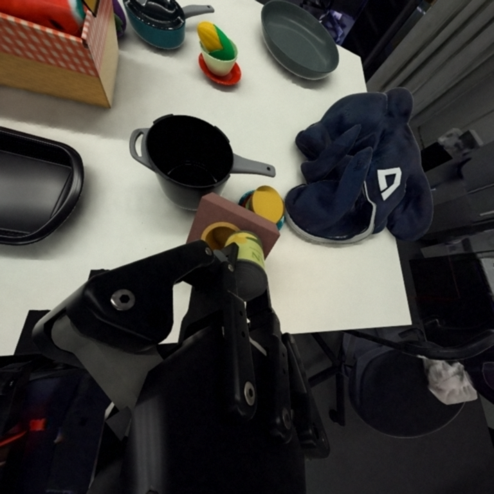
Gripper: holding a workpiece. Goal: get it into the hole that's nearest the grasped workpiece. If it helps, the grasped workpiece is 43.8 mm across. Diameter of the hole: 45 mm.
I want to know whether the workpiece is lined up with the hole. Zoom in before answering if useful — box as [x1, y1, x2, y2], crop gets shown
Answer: [190, 180, 310, 300]
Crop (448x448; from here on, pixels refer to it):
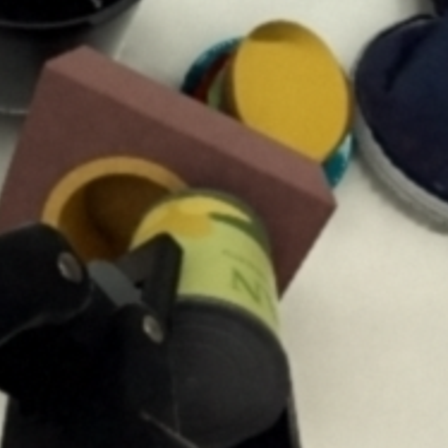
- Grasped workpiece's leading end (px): (200, 254)
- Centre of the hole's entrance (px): (126, 241)
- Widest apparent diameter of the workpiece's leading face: 141 px
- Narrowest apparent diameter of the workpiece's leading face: 125 px
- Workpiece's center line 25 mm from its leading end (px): (197, 297)
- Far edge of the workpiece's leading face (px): (181, 310)
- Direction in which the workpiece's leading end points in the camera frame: [0.02, -0.46, 0.89]
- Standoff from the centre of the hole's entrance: 4.9 mm
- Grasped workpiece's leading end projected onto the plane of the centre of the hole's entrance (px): (201, 247)
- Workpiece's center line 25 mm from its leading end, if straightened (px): (194, 292)
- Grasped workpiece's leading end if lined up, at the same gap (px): (123, 247)
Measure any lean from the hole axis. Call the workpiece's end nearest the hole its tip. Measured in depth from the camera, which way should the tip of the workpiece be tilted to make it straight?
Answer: Away from the camera
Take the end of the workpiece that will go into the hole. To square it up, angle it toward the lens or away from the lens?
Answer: Away from the lens
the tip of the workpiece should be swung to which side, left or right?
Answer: right
